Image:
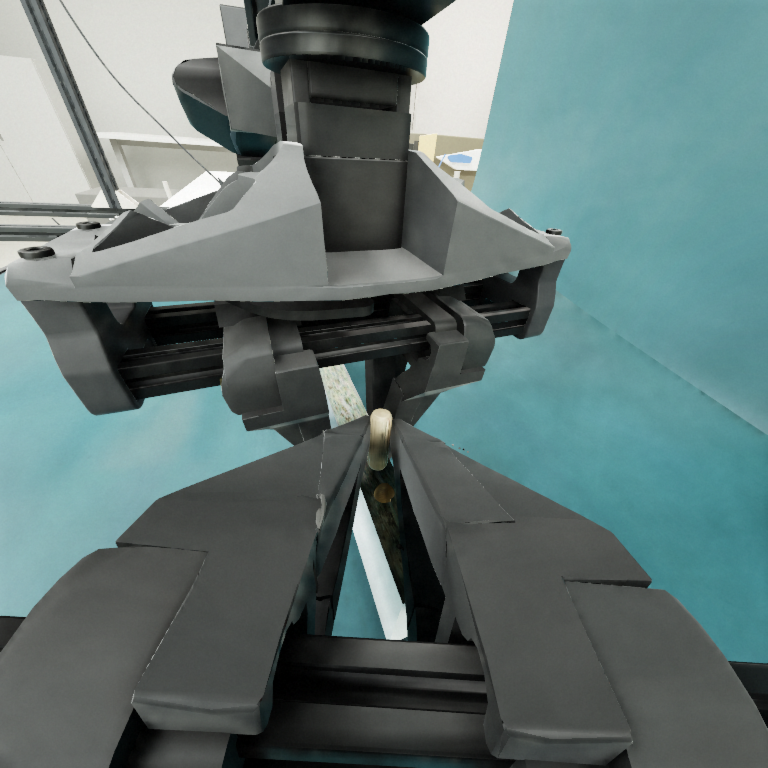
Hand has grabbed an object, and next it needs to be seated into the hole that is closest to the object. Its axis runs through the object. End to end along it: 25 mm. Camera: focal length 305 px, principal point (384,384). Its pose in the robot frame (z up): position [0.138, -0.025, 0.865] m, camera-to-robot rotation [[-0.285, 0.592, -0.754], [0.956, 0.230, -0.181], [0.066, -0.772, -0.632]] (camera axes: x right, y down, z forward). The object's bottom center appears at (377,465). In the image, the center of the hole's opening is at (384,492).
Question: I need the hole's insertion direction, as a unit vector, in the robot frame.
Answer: [0.00, 0.00, -1.00]

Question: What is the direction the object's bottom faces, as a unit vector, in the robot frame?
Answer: [0.23, 0.05, -0.97]
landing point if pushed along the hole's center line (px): (376,470)

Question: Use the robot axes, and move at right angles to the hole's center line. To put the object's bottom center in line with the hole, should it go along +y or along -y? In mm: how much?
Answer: 6 mm +y
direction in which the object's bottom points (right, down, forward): [-0.08, 0.90, 0.44]

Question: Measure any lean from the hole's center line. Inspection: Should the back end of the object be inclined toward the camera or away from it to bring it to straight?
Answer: The back end should be inclined 13.4° toward the camera.

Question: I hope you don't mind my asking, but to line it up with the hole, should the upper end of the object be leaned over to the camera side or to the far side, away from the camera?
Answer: Camera side

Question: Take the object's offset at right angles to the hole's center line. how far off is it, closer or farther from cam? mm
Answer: farther, 9 mm

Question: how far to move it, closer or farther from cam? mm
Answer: closer, 9 mm
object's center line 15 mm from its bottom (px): (379,434)
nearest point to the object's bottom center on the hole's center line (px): (384,488)
